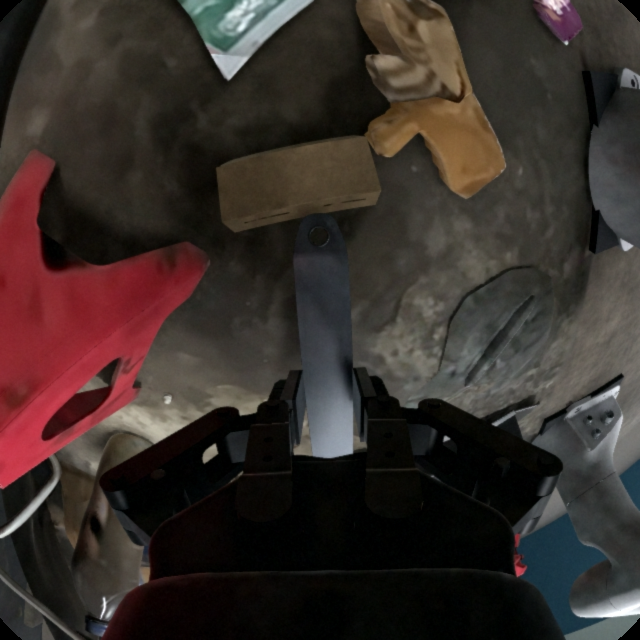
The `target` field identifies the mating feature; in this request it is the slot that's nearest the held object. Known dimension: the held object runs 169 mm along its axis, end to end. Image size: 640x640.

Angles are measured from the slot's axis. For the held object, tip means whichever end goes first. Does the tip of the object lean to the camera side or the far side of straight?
It leans to the camera side, by 10°.
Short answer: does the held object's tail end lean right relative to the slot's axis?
No
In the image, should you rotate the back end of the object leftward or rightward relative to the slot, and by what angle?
Rightward, 8°
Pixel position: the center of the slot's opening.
[342, 202]
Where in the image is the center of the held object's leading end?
[317, 213]
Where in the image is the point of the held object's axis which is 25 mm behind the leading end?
[320, 265]
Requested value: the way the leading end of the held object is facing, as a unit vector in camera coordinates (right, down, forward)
[-0.07, -0.98, -0.20]
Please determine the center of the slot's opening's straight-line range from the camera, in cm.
14.7 cm
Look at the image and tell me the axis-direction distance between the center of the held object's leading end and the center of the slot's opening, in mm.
3.3
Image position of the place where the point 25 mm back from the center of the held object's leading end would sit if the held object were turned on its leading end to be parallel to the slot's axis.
[327, 264]
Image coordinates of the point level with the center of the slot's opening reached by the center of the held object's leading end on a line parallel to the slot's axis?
[316, 206]
